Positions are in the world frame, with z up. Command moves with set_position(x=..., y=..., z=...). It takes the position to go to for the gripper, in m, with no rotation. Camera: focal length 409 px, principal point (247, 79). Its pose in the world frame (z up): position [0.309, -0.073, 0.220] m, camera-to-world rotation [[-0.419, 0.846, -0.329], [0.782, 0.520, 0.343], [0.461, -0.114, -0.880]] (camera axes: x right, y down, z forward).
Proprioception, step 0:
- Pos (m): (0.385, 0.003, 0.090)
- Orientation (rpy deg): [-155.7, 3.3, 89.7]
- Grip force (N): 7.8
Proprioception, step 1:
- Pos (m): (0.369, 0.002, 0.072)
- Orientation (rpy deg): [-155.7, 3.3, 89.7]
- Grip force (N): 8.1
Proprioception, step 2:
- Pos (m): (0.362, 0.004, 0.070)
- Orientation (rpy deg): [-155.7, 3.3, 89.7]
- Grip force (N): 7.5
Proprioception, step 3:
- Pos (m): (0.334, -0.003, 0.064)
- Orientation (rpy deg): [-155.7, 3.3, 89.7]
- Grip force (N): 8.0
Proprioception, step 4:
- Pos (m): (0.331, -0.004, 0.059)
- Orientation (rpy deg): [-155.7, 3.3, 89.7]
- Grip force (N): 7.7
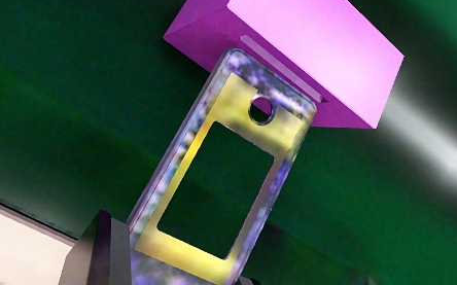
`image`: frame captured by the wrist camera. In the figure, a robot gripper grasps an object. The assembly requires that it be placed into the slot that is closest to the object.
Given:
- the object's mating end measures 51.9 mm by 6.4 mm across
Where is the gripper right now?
(0.331, -0.004, 0.059)
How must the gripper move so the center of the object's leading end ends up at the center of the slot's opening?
set_position(x=0.326, y=0.000, z=0.057)
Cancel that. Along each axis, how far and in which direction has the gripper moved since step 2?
(-0.031, -0.008, -0.011)
